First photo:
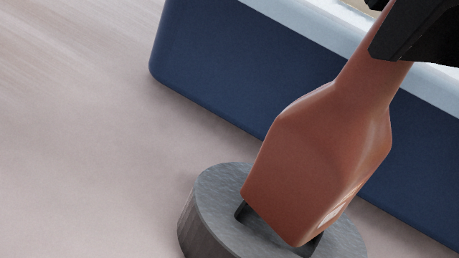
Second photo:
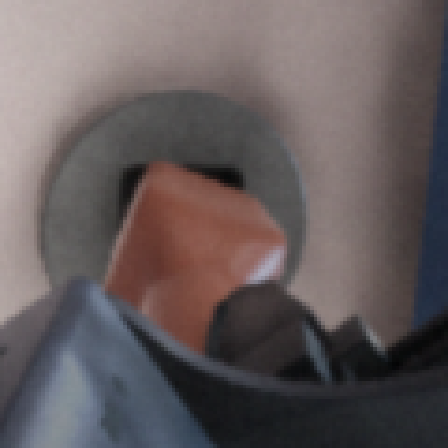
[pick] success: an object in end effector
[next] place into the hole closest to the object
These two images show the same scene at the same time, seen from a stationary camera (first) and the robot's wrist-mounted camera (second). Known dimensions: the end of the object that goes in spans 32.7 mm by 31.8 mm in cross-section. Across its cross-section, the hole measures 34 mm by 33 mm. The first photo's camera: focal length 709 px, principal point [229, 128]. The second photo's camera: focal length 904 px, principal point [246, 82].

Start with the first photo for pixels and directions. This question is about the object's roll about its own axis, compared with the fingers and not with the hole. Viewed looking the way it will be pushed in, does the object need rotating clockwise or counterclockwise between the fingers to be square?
clockwise

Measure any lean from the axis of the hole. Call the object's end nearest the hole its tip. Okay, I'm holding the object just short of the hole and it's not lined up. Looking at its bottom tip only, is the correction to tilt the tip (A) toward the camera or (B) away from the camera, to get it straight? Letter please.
A

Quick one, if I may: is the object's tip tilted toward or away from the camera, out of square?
Away

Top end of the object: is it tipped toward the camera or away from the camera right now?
toward

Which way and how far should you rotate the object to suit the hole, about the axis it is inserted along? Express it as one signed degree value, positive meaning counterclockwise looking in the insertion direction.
+18°
